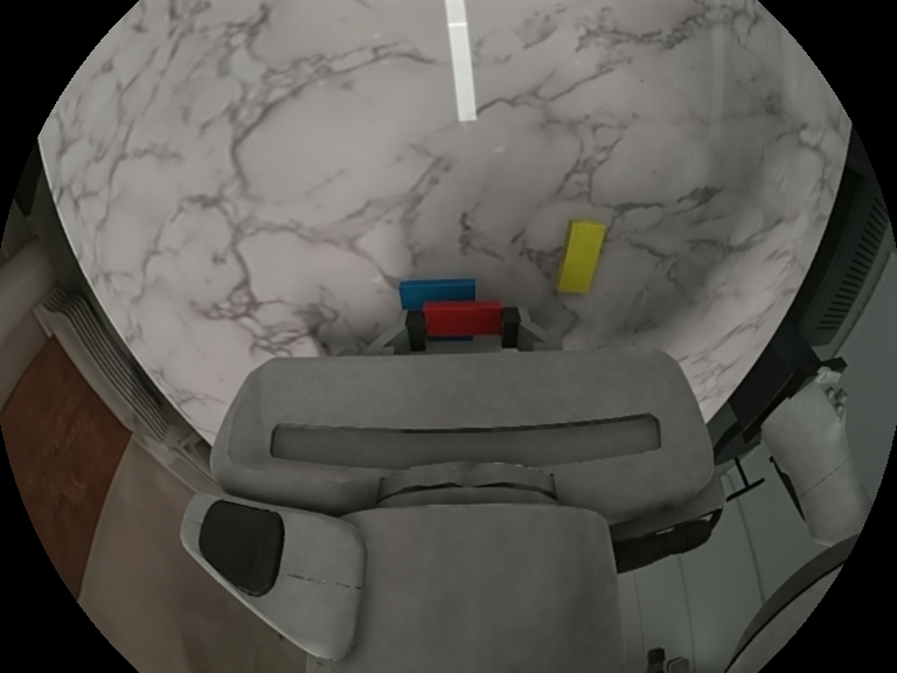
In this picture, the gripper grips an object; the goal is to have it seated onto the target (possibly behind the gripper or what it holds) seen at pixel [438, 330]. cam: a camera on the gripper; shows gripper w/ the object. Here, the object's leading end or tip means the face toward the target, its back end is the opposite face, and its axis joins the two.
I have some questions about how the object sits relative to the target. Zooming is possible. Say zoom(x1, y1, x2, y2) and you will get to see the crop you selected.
zoom(380, 210, 590, 420)
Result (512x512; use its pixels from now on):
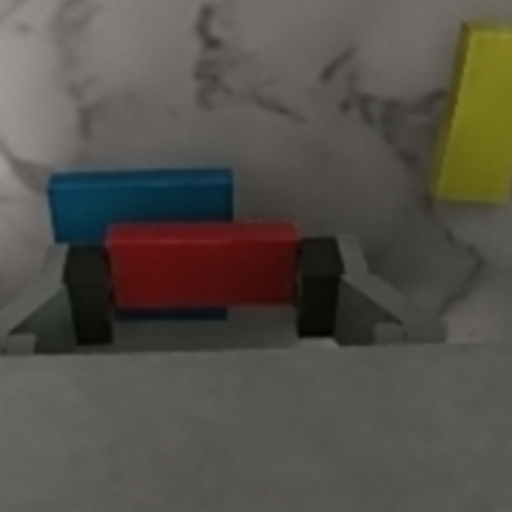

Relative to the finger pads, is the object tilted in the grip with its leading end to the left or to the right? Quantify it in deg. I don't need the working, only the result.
0°

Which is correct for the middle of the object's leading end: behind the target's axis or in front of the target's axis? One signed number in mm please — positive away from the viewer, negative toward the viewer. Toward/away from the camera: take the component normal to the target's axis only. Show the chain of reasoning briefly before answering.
Leading end at (202, 255), target at (142, 293)
Gap along the axis ≈ 4.3 mm
Pushed straight on, it lands at (202, 244)
Its miss has a component of 49.8 px toward the viewer
Scale that way ≈ 3.16 px/mm
Offset = 49.8 / 3.16 = 15.8 mm
=> -15.8

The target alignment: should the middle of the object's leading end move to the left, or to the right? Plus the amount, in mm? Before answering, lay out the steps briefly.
Leading end at (202, 255), target at (142, 293)
Gap along the axis ≈ 4.3 mm
Pushed straight on, it lands at (202, 244)
Its miss has a component of 58.9 px to the right
Scale that way ≈ 4.06 px/mm
Offset = 58.9 / 4.06 = 14.5 mm
=> 14.5 mm left

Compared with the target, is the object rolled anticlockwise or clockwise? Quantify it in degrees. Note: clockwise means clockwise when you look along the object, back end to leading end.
0°

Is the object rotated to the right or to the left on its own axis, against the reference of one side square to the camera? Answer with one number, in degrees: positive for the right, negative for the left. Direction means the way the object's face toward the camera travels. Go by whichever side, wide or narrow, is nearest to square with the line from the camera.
1

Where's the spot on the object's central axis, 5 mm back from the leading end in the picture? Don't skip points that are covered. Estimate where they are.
(203, 269)

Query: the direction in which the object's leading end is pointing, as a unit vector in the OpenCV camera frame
[0.02, -0.66, 0.75]
